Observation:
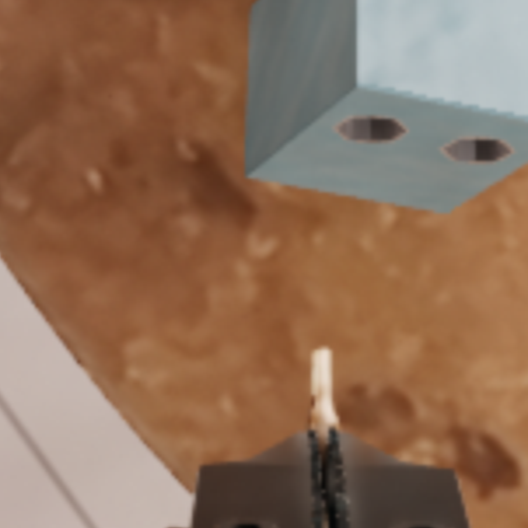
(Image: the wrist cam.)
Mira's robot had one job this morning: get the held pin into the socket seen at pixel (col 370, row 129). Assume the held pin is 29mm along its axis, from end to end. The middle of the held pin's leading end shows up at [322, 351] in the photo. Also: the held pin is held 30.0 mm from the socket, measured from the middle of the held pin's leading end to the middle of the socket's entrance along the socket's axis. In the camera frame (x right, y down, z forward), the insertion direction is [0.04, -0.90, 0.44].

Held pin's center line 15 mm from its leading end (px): [321, 469]
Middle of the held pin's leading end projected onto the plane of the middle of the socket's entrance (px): [326, 134]
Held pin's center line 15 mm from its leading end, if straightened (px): [320, 468]
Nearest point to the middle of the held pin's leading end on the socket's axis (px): [369, 347]

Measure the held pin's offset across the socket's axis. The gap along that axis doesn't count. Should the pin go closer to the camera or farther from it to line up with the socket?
Closer

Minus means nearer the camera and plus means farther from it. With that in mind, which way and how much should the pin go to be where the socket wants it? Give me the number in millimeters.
-2.0 mm
